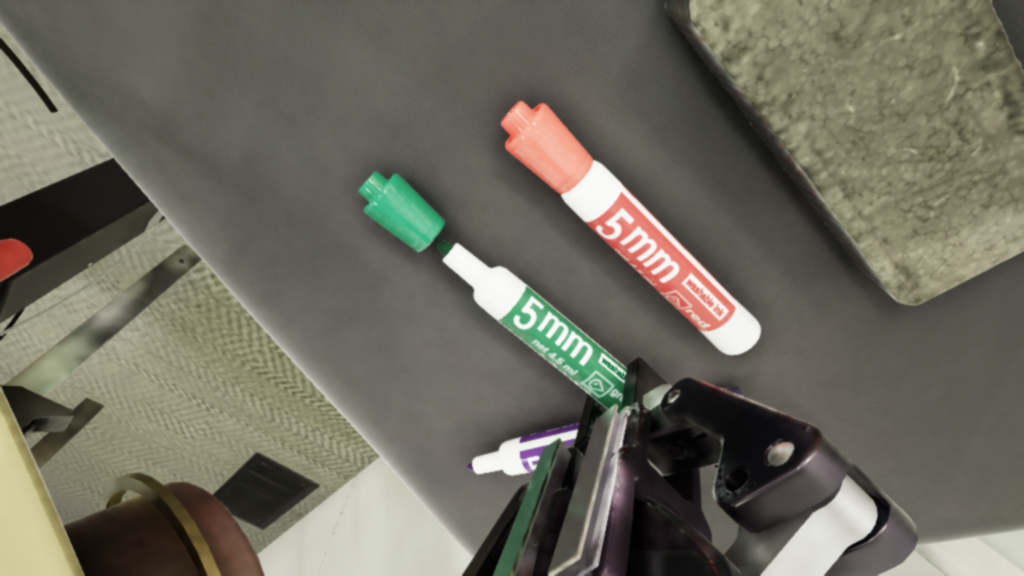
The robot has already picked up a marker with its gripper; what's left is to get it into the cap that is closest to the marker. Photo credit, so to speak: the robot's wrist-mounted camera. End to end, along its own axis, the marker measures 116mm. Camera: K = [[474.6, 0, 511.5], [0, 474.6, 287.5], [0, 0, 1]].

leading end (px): (438, 242)
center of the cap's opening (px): (431, 236)
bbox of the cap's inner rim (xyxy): [419, 223, 444, 250]
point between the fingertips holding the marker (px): (630, 392)
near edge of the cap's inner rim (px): (434, 238)
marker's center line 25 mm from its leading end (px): (490, 285)
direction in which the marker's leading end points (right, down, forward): [-0.76, -0.63, -0.19]
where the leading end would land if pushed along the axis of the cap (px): (432, 237)
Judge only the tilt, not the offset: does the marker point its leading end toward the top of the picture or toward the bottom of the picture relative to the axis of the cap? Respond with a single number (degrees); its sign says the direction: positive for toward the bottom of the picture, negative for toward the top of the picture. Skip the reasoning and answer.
1
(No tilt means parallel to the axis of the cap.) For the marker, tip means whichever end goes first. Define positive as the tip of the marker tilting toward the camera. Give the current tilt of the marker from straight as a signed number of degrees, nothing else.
-9
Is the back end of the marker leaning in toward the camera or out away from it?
toward
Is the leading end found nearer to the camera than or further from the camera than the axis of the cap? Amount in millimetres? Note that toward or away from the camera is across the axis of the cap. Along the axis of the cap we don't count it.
Hard to tell from this view: probably between 10.0 mm nearer and 0.0 mm. A closer look or another angle would help.
